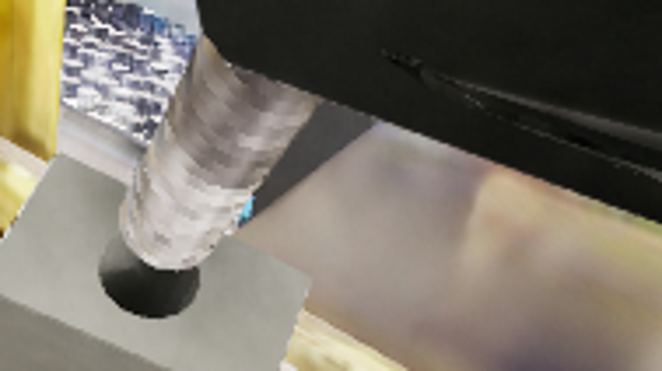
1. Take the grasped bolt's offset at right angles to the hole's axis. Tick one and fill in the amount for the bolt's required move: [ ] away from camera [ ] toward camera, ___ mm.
Toward camera, 2.1 mm
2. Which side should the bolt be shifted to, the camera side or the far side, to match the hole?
The camera side, 2.1 mm.
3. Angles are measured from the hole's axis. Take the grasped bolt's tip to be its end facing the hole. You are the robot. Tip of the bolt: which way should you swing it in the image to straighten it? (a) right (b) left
a
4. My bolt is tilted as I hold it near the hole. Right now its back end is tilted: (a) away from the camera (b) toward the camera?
b
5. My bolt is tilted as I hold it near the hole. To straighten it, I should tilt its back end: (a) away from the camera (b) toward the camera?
a
